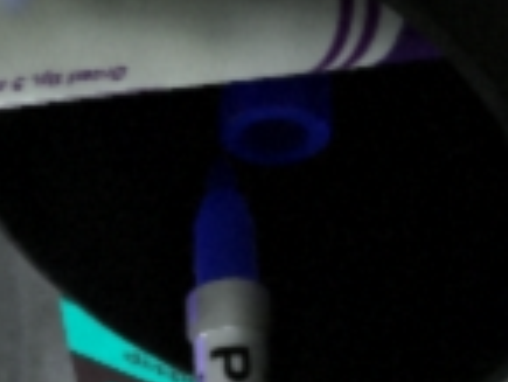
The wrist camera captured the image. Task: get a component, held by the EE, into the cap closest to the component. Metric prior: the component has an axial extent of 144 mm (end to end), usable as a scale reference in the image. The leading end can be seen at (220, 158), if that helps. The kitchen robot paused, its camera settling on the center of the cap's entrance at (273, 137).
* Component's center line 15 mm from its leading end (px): (225, 249)
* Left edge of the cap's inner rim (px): (240, 137)
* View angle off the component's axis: 55°
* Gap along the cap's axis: 3.3 mm
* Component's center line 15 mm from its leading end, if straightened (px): (214, 255)
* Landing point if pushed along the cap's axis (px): (221, 137)
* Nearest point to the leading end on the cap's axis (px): (272, 159)
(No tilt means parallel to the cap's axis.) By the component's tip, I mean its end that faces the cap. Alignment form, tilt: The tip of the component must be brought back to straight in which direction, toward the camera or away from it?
The tip must be brought back 6° toward the camera.
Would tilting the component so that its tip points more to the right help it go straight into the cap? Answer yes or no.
yes
